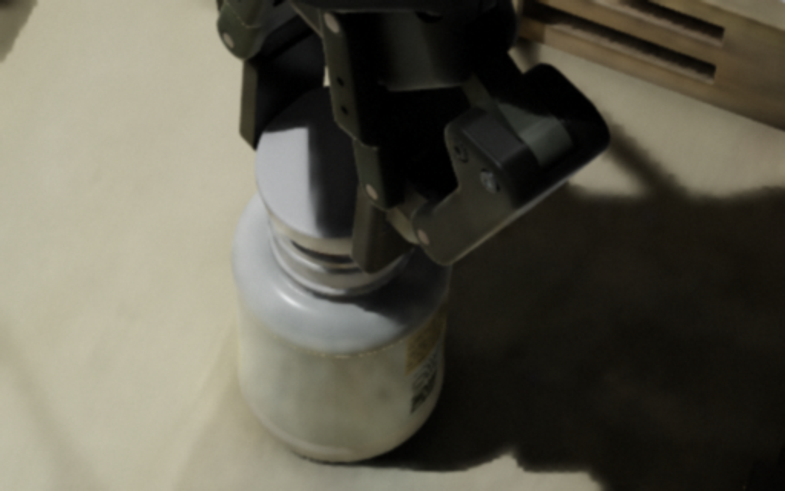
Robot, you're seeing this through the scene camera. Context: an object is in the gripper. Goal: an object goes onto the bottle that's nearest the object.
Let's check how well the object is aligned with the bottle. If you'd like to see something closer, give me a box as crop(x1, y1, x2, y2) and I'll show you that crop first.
crop(190, 80, 440, 330)
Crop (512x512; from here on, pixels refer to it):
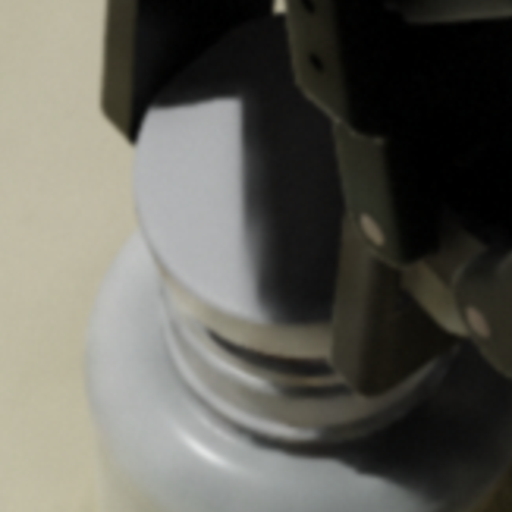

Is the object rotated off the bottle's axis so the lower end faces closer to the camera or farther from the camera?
Farther

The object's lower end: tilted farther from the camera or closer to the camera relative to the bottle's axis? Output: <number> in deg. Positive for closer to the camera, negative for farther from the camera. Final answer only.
-8

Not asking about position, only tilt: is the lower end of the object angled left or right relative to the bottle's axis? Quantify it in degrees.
9° right

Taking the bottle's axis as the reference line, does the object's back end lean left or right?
Left

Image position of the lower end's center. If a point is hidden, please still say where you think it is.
[313, 199]

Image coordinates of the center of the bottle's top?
[311, 248]

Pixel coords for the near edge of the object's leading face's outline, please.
[316, 358]

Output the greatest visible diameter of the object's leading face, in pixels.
340

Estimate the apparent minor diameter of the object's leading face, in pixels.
311

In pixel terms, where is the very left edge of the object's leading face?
[146, 207]

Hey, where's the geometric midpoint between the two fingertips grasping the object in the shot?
[301, 215]

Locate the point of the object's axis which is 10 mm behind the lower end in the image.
[301, 168]

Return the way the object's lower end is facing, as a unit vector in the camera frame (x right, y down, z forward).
[0.13, 0.34, 0.93]

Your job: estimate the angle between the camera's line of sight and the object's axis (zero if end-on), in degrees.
23

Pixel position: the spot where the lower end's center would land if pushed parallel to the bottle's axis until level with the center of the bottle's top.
[313, 246]
